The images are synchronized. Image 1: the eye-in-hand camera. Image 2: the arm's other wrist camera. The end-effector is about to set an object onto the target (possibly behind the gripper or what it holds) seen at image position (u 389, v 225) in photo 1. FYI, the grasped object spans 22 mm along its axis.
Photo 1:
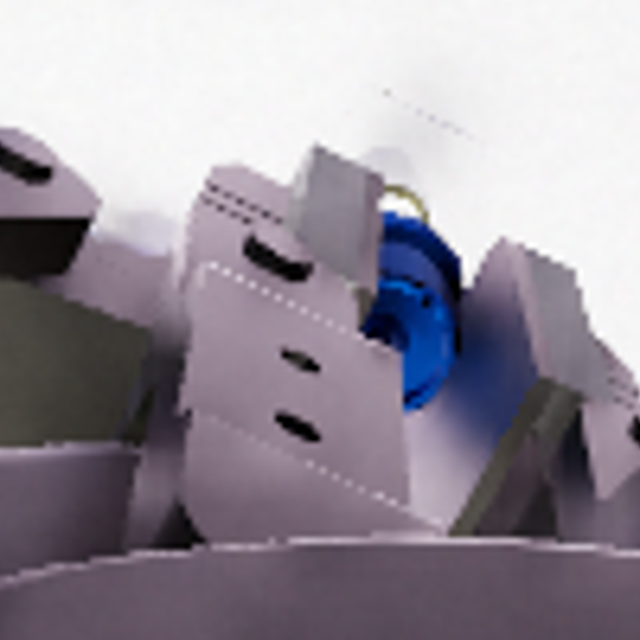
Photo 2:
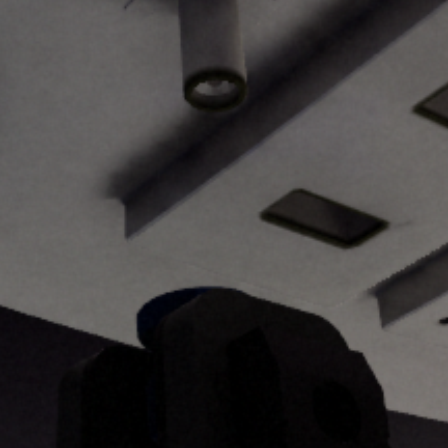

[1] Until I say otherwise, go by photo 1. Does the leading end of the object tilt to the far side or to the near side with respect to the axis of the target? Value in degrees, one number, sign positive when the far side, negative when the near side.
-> -3
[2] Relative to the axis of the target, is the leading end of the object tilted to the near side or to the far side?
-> near side
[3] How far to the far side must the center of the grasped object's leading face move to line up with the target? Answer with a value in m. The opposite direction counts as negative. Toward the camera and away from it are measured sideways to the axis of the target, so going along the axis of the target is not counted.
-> 0.0036
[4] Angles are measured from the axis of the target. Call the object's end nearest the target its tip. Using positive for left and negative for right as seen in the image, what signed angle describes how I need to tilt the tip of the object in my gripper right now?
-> 3°
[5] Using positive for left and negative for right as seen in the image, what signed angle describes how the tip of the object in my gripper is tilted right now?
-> -3°
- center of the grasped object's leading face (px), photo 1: (387, 282)
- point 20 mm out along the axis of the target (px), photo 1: (393, 283)
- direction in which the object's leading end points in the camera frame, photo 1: [-0.01, -0.18, 0.98]
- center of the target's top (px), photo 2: (215, 95)
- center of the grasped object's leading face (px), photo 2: (197, 309)
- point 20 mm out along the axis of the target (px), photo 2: (224, 226)
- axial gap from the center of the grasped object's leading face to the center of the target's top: 0.0310 m
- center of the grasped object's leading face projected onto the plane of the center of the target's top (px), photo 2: (187, 96)
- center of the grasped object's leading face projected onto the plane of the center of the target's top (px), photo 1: (382, 192)
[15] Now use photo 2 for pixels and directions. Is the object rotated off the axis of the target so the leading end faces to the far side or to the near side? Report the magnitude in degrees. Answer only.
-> 3° to the near side
